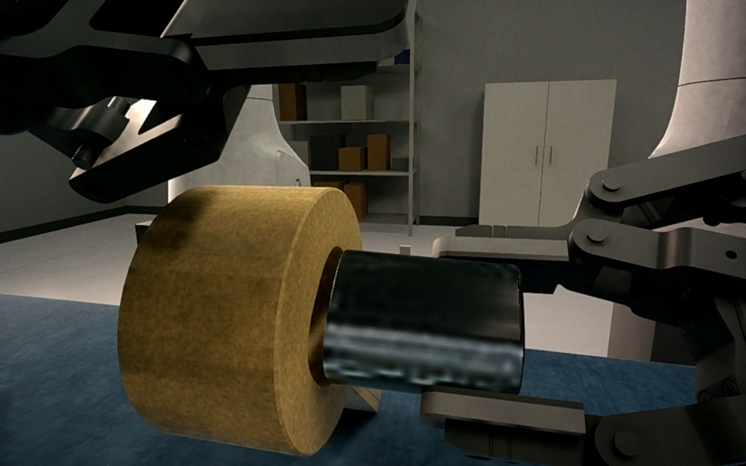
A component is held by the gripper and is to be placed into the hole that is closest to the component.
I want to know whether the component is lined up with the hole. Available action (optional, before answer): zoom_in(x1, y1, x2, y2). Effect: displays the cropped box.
zoom_in(250, 126, 590, 466)
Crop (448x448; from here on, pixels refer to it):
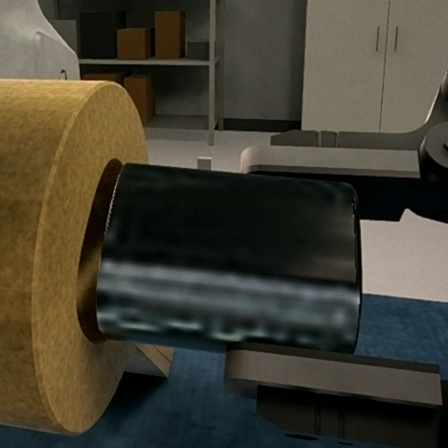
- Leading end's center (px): (118, 249)
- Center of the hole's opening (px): (109, 250)
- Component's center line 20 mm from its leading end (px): (207, 258)
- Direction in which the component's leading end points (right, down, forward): [-0.99, -0.08, 0.14]
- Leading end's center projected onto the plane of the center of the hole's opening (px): (110, 248)

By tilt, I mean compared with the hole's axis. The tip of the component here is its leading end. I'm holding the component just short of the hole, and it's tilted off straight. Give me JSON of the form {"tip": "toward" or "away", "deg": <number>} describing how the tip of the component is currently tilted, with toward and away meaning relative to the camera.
{"tip": "toward", "deg": 5}

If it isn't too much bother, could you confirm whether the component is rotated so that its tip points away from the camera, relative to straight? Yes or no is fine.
No

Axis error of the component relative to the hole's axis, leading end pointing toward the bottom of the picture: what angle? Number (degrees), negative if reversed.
-1
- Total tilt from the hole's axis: 6°
